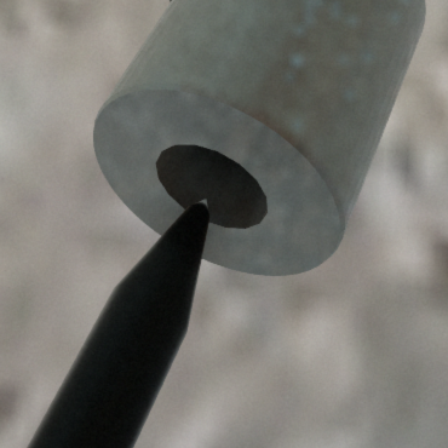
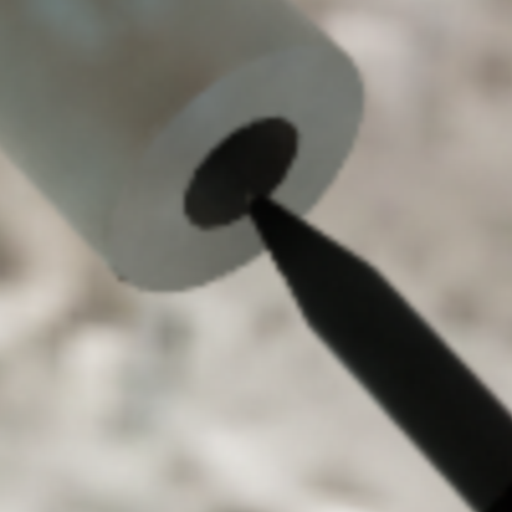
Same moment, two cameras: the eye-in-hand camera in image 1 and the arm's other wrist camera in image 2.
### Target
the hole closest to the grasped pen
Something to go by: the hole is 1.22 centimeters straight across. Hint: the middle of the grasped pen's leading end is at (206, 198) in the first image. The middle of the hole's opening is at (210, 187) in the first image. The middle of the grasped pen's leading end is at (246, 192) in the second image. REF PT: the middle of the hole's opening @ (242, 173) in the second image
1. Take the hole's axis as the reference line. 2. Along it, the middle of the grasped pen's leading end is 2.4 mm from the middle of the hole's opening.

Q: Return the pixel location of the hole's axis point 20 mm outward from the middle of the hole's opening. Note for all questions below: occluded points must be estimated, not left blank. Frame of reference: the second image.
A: (391, 324)
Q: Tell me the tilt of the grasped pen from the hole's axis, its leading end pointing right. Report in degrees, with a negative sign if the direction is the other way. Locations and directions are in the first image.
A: 0
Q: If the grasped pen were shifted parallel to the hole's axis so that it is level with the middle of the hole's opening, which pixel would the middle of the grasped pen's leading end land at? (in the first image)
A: (215, 180)
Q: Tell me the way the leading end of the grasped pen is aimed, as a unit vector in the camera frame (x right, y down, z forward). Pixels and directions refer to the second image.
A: [-0.64, -0.66, 0.39]
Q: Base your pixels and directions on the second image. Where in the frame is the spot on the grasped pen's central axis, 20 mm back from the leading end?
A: (388, 348)
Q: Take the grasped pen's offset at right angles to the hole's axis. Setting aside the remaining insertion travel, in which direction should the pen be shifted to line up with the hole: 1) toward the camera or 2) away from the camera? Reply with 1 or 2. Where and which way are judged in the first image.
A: 2
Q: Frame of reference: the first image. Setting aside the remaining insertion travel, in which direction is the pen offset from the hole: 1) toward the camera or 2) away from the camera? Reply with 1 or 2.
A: 1
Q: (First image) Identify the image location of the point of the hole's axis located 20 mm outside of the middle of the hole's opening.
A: (122, 357)
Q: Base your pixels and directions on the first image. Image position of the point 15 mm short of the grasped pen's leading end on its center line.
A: (143, 322)
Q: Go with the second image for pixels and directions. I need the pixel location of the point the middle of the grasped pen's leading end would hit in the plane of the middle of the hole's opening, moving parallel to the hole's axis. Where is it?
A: (229, 175)
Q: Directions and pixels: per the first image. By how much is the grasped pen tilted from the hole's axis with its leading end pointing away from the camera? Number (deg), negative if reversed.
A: 4
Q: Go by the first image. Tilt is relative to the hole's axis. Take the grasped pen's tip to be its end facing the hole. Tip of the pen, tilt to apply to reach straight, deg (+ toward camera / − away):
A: 4°
